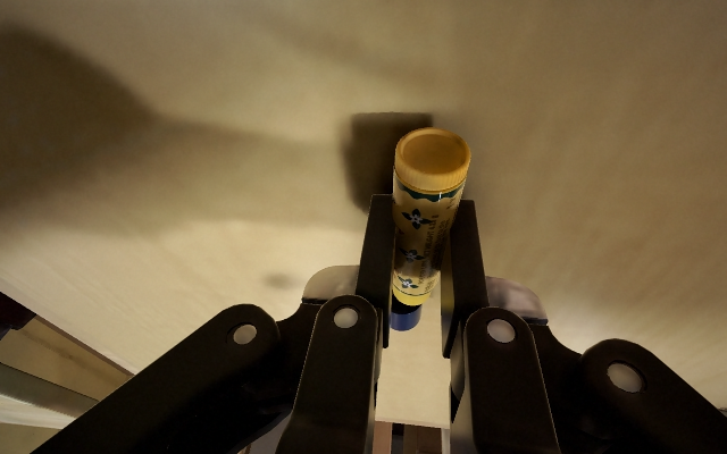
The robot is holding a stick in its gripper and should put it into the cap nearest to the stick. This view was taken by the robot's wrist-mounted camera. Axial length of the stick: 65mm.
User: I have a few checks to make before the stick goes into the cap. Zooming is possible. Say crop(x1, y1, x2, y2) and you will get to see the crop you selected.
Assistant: crop(320, 190, 490, 360)
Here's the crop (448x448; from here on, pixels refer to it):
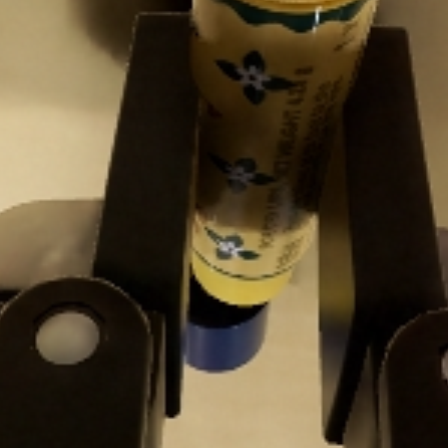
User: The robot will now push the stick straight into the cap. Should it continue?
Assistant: Not yet. Swing the stick's rear end 2.2° left and 4.6° farther from the camera, pivoting on its leading end. Shift the stick 3.4 mm left. Then guide it straight in.
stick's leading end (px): [241, 264]
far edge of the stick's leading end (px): [242, 220]
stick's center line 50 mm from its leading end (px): [278, 20]
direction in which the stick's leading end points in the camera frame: [0.04, 0.59, 0.80]
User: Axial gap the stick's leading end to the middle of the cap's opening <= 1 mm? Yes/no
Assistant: no
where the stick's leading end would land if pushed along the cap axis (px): [240, 280]
